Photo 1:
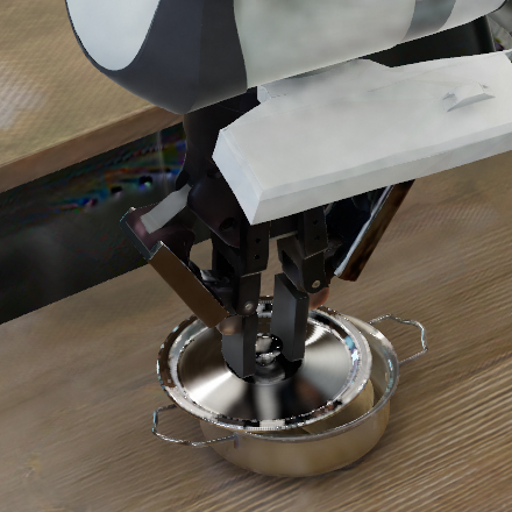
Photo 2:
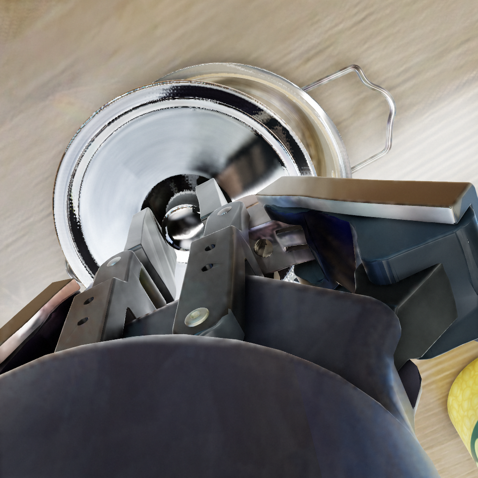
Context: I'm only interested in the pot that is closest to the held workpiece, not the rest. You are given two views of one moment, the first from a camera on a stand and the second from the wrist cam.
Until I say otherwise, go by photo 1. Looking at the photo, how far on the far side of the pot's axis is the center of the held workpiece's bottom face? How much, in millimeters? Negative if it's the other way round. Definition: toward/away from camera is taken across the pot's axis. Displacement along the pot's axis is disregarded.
-5

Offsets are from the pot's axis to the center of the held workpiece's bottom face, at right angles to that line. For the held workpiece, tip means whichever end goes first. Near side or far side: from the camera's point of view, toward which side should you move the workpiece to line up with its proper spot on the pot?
Far side

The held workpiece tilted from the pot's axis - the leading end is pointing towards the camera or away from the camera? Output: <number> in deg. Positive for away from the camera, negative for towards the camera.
1

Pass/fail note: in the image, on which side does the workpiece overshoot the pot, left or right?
Left

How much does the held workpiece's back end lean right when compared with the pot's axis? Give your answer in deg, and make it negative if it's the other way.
1

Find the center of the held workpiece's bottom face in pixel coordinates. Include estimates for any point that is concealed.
[264, 366]

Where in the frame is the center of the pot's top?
[292, 370]

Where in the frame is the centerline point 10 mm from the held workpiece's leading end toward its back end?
[263, 349]

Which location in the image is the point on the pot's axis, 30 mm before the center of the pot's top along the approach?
[290, 318]

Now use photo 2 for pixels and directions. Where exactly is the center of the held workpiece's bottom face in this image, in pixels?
[189, 216]

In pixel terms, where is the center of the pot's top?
[223, 198]

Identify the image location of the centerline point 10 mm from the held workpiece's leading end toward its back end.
[187, 226]

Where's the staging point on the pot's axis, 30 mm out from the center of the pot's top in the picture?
[222, 225]

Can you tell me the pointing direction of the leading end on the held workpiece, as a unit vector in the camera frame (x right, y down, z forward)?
[-0.03, -0.38, 0.92]

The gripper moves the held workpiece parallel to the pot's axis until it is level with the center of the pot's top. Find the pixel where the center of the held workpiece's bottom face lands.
[190, 210]

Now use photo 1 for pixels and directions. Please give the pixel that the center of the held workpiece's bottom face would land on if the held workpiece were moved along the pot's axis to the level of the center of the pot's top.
[265, 378]

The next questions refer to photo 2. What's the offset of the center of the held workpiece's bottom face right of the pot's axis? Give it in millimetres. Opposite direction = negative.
-12

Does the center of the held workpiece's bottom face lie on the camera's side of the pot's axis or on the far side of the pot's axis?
Far side

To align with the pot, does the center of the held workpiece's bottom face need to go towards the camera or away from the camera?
Towards
